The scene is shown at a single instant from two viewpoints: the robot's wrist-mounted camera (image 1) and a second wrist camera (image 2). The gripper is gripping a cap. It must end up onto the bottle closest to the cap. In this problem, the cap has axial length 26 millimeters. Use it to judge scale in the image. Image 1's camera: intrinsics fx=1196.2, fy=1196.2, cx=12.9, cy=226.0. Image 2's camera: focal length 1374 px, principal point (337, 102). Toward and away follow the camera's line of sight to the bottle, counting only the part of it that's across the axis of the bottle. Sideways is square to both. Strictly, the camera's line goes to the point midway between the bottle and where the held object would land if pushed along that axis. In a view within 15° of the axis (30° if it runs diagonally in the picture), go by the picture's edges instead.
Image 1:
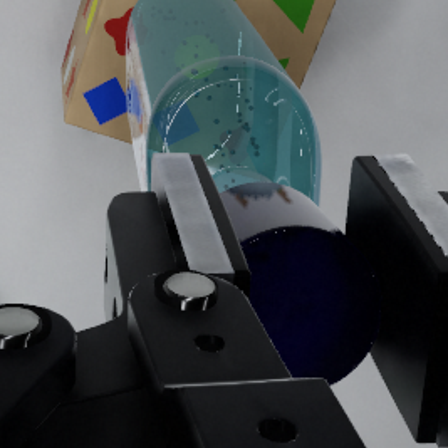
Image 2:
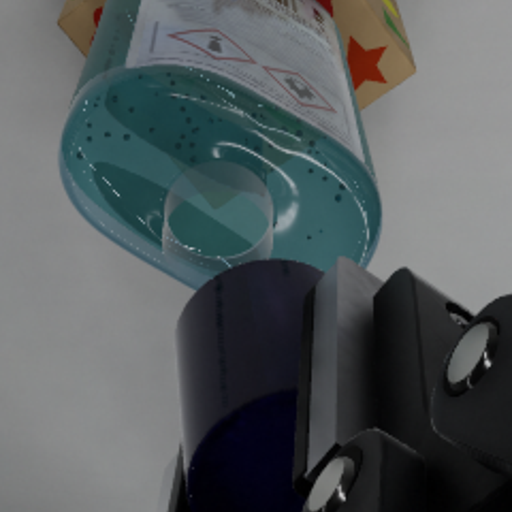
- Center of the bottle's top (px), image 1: (241, 211)
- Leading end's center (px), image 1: (257, 254)
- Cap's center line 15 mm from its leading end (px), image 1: (276, 286)
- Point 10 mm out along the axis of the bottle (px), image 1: (249, 234)
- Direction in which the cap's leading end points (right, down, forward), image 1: [0.03, -0.26, 0.96]
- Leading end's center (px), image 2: (266, 336)
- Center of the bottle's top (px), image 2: (217, 212)
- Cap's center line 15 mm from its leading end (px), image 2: (282, 414)
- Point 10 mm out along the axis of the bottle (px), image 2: (216, 243)
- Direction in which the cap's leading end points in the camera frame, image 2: [-0.16, -0.42, 0.89]
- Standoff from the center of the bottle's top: 32.3 mm
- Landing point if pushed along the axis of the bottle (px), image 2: (262, 221)
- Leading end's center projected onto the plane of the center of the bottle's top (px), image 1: (229, 178)

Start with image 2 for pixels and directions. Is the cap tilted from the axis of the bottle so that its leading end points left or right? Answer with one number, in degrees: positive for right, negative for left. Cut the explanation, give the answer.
-6

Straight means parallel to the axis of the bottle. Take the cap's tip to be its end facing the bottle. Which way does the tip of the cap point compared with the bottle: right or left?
Left

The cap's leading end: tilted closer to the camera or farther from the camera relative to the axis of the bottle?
Closer

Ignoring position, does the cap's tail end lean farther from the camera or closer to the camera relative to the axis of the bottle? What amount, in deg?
5° farther

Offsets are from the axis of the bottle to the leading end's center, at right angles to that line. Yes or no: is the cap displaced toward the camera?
No

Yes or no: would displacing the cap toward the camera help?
Yes

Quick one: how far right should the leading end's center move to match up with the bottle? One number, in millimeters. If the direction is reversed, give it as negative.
-6.5

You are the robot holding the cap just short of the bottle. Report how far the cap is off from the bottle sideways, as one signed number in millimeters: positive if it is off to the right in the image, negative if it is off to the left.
+6.5 mm

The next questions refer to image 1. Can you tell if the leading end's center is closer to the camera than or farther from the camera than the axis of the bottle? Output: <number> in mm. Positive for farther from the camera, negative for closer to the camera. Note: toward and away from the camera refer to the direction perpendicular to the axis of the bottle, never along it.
-6.6

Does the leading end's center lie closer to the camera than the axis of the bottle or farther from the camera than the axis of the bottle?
Closer

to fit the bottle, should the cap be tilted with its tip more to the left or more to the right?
right

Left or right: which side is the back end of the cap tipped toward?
Right
